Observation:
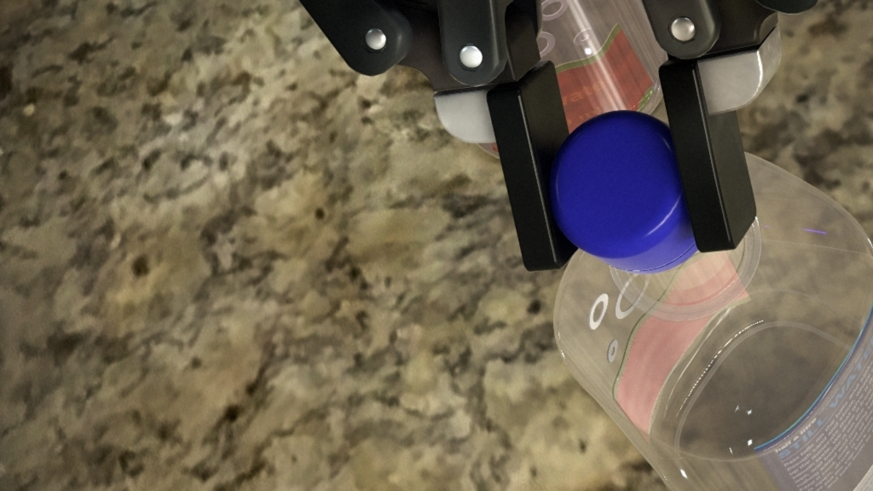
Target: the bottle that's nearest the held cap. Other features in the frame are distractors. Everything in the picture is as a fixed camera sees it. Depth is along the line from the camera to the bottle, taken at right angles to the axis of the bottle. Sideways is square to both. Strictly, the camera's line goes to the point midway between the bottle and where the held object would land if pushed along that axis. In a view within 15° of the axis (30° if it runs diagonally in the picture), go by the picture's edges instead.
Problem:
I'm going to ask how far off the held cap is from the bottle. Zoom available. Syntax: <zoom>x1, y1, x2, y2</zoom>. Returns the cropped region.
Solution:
<zoom>470, 20, 770, 320</zoom>
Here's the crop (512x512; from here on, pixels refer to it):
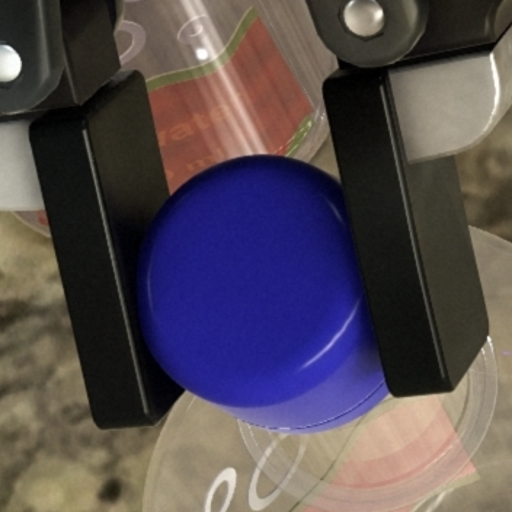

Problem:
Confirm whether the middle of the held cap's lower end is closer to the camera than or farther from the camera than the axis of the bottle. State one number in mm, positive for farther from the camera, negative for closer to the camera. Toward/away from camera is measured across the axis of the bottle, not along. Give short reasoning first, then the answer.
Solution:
Bottom at (304, 306), bottle at (331, 328)
Gap along the axis ≈ 3.1 mm
Pushed straight on, it lands at (310, 316)
Its miss has a component of 20.8 px farther from the camera
Scale that way ≈ 7.91 px/mm
Offset = 20.8 / 7.91 = 2.6 mm
=> 2.6

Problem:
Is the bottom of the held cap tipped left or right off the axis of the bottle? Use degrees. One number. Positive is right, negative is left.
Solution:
12

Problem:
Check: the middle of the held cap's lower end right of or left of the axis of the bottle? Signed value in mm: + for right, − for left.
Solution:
-1.4

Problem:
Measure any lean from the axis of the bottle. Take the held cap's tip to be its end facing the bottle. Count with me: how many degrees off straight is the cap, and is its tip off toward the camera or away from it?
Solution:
4 degrees, away from the camera.

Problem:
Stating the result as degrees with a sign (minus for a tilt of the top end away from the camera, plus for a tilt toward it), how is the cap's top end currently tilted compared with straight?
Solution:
+4°

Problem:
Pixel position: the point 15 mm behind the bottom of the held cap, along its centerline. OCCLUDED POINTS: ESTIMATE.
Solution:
(259, 283)

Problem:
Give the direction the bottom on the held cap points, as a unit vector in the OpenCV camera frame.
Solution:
[0.42, 0.16, 0.89]

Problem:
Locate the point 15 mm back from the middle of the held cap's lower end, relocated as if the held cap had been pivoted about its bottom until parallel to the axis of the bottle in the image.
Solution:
(277, 260)
